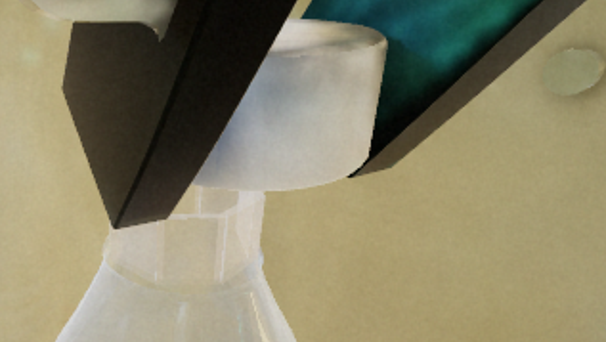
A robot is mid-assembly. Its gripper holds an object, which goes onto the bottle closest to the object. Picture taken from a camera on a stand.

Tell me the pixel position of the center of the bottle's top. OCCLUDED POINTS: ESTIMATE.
x=182, y=184
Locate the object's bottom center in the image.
x=239, y=149
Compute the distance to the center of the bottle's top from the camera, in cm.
7.7 cm
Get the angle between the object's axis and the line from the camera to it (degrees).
70.4
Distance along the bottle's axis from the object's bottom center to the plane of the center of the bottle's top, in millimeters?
8.4 mm
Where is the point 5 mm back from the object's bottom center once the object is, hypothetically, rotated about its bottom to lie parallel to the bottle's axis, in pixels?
x=242, y=109
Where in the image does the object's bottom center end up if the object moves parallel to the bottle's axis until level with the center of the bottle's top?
x=233, y=209
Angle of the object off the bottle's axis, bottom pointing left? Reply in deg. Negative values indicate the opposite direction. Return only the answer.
-0.8
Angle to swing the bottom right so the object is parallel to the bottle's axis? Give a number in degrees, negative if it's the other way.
-0.8
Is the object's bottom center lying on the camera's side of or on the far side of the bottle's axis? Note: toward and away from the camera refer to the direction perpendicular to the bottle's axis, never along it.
Camera's side
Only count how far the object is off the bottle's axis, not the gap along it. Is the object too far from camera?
No
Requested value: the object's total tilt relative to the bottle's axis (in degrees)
0.8
